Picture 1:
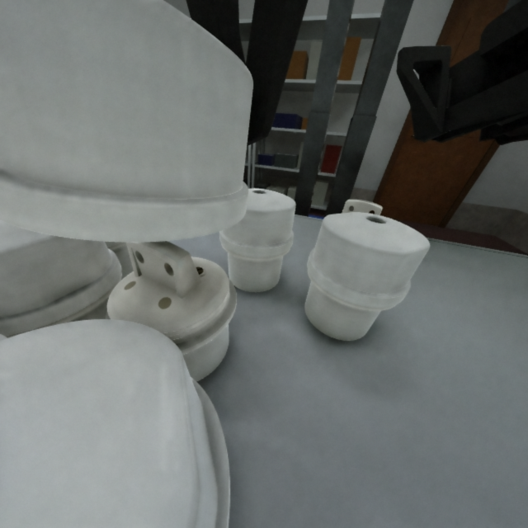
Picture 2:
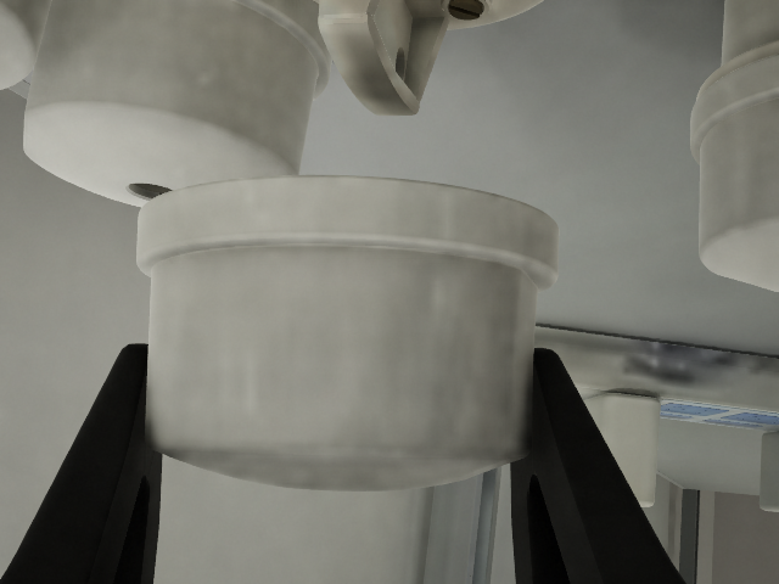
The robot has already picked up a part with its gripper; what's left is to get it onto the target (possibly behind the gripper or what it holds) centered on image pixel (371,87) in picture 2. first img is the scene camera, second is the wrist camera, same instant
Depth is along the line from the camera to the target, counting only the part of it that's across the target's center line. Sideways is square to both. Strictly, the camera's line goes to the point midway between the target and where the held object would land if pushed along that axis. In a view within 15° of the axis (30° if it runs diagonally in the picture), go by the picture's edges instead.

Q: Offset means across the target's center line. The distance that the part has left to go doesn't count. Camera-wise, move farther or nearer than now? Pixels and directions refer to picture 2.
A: Nearer

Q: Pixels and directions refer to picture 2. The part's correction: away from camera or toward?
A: Toward the camera.

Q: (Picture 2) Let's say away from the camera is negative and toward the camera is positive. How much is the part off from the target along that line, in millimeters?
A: -5.8 mm

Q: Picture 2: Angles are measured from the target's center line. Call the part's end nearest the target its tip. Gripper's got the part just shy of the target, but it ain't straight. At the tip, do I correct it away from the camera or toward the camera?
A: Away

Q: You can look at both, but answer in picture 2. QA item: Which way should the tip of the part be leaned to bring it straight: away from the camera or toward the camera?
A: The tip should be leaned 5° away from the camera.

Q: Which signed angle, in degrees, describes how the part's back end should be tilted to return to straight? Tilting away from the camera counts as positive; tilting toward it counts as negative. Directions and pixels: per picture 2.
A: -5°

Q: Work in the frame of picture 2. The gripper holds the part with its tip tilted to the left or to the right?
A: The tip is tilted to the left.

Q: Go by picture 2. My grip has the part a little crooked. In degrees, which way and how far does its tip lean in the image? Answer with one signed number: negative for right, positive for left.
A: 6°
